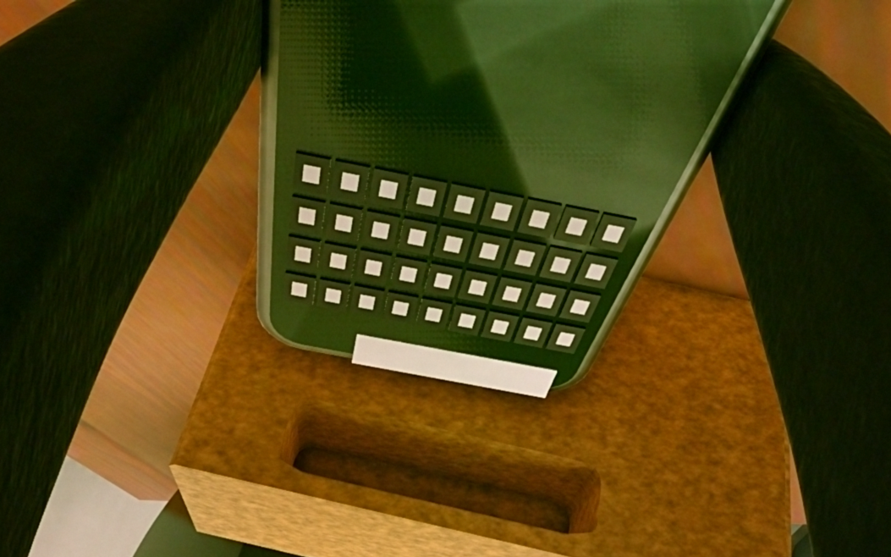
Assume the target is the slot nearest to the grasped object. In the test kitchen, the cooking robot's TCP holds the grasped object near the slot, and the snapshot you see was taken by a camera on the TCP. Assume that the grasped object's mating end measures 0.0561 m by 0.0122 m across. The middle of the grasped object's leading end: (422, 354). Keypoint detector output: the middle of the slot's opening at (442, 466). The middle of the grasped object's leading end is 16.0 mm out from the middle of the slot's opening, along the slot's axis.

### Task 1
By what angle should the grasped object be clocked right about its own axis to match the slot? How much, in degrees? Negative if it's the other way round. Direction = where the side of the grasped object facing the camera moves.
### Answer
-5

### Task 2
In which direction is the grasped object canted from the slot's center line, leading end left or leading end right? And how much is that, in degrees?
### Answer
0 degrees

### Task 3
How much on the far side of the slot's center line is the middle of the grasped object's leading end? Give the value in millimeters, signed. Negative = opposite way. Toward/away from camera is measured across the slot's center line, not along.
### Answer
12

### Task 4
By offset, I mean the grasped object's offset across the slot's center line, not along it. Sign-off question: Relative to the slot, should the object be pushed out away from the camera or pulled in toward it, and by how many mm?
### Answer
In toward the camera, 12 mm

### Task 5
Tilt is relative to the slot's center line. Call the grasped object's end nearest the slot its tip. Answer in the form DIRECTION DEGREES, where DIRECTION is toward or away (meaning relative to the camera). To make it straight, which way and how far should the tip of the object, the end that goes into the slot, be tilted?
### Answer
away 14
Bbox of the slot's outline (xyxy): [278, 399, 600, 532]
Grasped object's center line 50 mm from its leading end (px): (483, 98)
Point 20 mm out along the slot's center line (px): (457, 420)
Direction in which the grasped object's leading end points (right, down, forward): [-0.16, 0.67, 0.72]
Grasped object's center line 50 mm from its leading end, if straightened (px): (463, 156)
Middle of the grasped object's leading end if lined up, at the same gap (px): (453, 430)
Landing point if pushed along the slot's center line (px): (414, 394)
